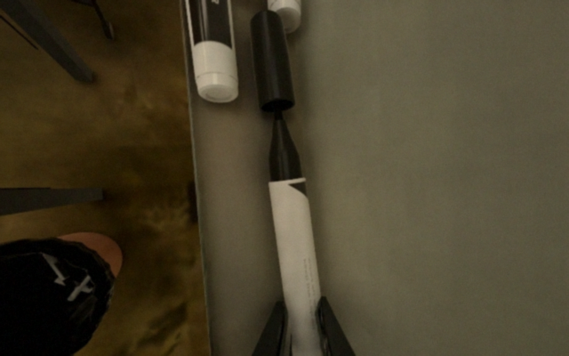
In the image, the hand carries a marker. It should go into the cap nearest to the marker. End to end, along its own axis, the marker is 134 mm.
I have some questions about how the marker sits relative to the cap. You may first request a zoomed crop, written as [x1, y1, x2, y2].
[220, 60, 320, 160]
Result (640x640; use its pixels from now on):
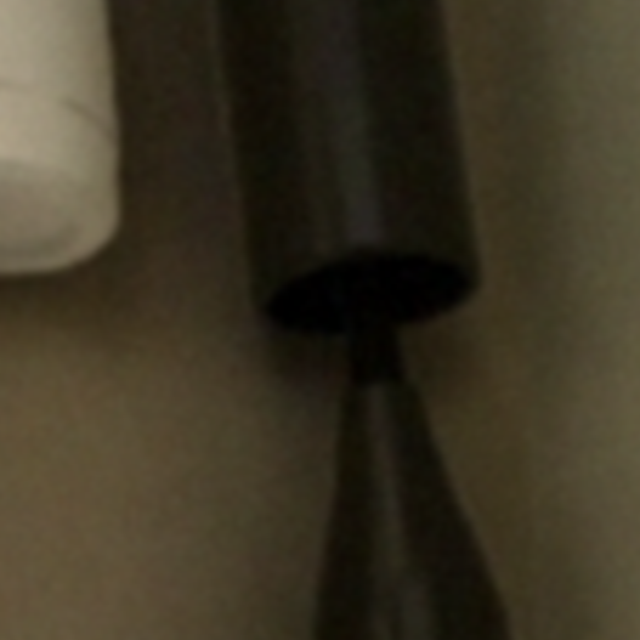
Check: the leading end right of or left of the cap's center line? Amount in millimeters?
0 mm
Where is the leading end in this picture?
(365, 294)
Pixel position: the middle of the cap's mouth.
(368, 297)
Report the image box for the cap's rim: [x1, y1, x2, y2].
[267, 255, 467, 333]
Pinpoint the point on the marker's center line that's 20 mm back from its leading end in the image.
(402, 568)
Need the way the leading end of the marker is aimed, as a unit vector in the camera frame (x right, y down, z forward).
[-0.13, -0.99, -0.02]
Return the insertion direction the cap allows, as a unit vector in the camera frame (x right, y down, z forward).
[-0.13, -0.99, -0.04]
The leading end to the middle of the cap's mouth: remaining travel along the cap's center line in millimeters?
1 mm
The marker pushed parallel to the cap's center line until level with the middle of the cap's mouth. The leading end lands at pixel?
(364, 284)
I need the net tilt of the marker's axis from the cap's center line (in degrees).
1°
